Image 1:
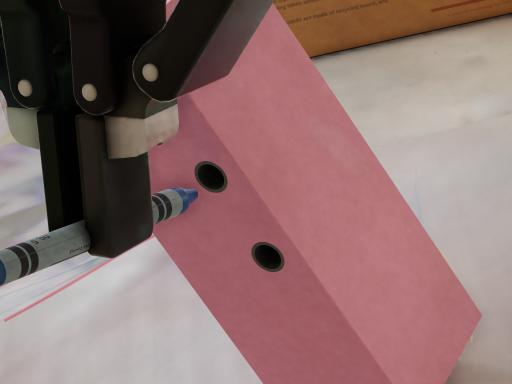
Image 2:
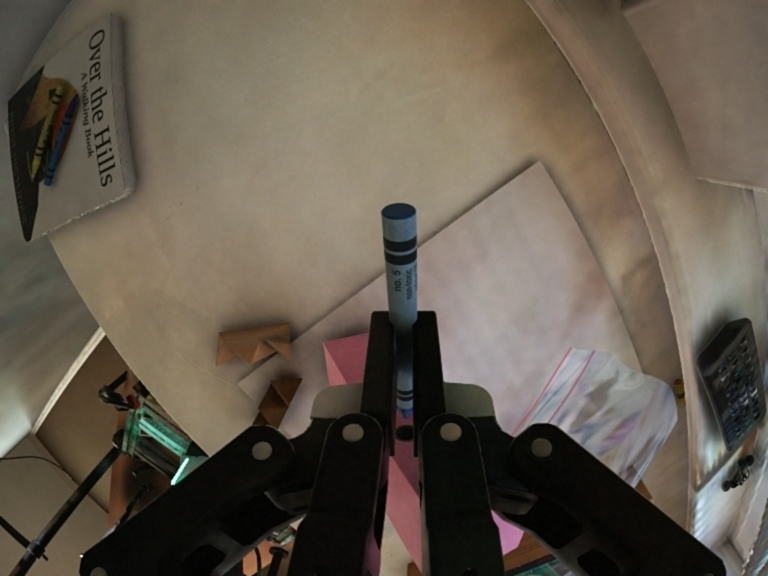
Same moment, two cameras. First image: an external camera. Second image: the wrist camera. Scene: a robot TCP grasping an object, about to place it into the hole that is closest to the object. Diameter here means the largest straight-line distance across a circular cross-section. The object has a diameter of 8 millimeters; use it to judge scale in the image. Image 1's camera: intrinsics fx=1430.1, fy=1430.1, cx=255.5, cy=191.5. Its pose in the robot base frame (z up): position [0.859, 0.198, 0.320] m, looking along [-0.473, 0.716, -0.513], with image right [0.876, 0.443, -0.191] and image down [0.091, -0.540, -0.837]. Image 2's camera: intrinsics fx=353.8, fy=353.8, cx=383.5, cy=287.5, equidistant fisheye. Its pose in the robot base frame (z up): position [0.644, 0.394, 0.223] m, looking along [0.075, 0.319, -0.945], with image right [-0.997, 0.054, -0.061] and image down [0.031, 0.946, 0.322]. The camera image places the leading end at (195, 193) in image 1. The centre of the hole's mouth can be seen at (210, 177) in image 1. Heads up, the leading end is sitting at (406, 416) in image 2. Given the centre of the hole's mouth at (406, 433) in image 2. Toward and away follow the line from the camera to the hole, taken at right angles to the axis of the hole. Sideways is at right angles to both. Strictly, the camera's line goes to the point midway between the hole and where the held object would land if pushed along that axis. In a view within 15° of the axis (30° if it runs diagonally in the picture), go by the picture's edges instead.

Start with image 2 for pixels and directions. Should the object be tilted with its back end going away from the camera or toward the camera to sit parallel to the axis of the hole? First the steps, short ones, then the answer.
If it were straight, the object would be seen about 50° from end-on
It's seen about 29° from end-on
Its back end leans 50 - 29 = 21° toward the camera, so its leading end points away from the camera
Answer: Away

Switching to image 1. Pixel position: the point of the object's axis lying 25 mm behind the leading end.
(147, 211)

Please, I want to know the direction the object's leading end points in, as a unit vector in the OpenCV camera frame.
[0.49, -0.20, 0.85]

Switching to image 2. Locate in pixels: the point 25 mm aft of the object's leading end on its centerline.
(405, 382)

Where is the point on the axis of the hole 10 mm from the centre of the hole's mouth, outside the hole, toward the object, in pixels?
(406, 415)

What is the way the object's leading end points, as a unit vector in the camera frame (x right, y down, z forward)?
[0.06, 0.77, 0.64]

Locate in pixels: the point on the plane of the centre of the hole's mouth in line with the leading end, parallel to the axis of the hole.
(406, 433)

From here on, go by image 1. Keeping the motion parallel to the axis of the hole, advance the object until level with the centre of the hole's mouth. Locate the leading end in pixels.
(210, 176)
